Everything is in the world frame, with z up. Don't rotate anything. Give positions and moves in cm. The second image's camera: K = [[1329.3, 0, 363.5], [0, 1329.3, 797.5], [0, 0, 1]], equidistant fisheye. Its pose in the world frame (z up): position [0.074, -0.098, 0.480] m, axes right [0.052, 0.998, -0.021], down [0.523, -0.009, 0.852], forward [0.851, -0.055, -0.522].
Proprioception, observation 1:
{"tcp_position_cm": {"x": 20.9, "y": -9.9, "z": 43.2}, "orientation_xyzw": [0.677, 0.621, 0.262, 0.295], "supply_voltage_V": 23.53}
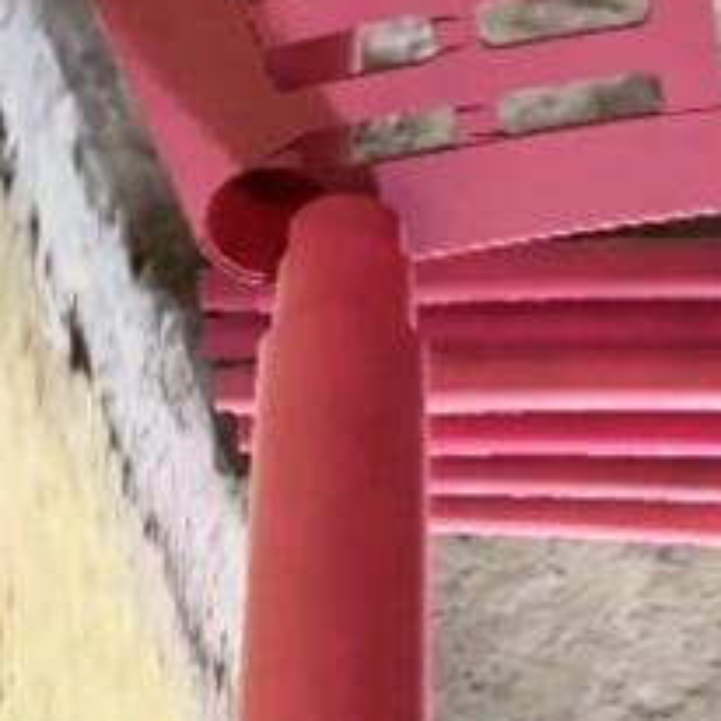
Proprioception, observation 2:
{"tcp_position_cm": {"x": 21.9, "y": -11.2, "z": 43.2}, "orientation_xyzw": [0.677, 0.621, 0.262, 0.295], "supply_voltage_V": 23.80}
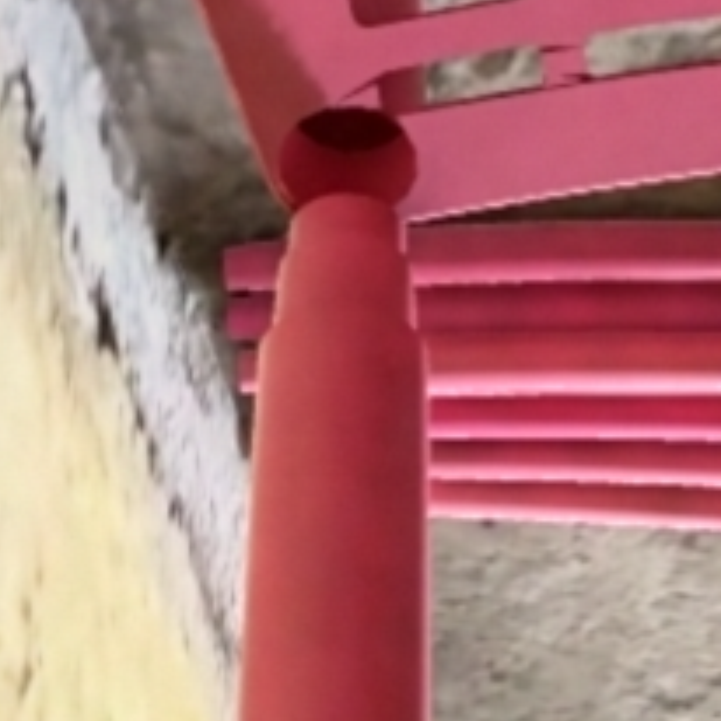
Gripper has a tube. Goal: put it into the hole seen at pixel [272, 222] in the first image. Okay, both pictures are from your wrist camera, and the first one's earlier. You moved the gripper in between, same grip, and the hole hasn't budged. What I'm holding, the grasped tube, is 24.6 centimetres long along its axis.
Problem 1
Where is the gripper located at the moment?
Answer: {"x": 21.9, "y": -11.2, "z": 43.2}
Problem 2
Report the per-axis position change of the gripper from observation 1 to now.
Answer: {"x": 1.0, "y": -1.3, "z": 0.0}
